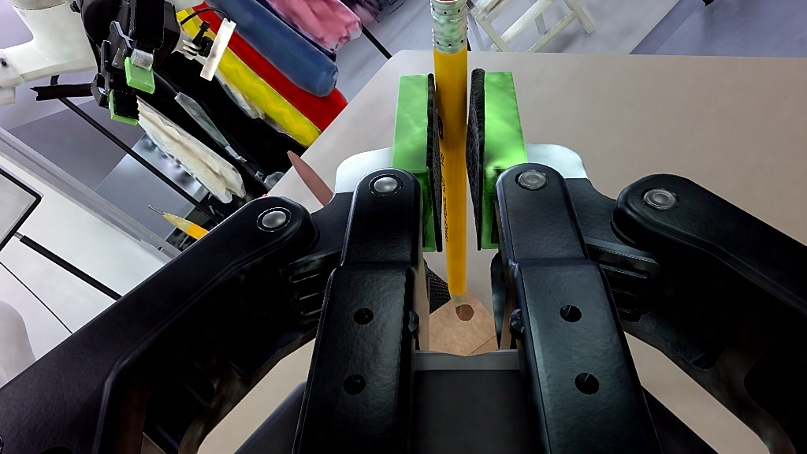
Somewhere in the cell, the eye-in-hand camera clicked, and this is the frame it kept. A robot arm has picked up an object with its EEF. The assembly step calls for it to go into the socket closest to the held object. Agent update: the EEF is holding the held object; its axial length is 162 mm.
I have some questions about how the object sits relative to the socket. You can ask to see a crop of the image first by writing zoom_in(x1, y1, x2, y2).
zoom_in(400, 270, 500, 370)
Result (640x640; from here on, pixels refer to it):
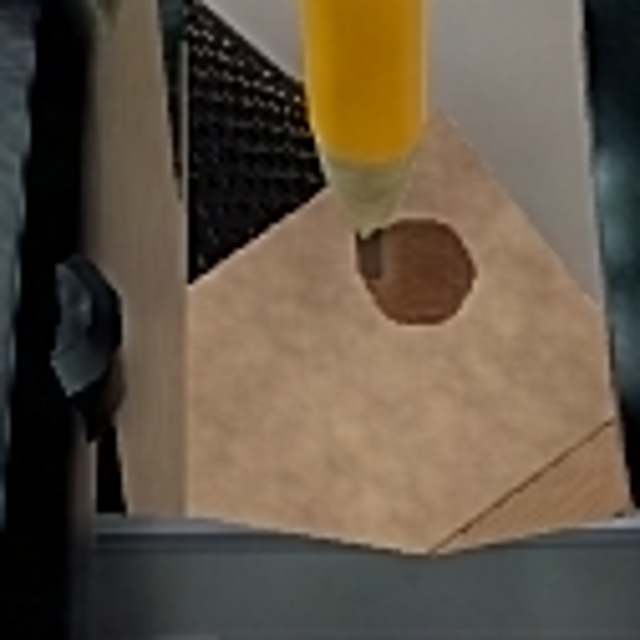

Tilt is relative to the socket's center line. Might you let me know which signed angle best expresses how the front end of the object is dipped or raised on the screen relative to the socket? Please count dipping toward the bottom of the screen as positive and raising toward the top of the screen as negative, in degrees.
+9°

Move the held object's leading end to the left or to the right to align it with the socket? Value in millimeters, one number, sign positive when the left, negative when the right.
-3.4

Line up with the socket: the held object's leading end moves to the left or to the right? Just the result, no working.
right

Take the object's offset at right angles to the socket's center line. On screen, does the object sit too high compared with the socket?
No

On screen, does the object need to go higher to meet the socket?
Yes

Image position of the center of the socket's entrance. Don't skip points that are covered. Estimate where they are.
[418, 271]

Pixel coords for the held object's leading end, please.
[371, 275]

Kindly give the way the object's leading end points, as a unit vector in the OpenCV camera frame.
[0.10, 0.54, 0.83]

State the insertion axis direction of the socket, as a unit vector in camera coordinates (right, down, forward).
[0.12, 0.41, 0.90]

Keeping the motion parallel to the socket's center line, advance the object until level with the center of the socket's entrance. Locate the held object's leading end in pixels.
[373, 294]

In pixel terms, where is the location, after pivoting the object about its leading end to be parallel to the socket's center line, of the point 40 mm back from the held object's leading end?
[356, 106]

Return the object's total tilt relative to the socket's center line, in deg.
9°
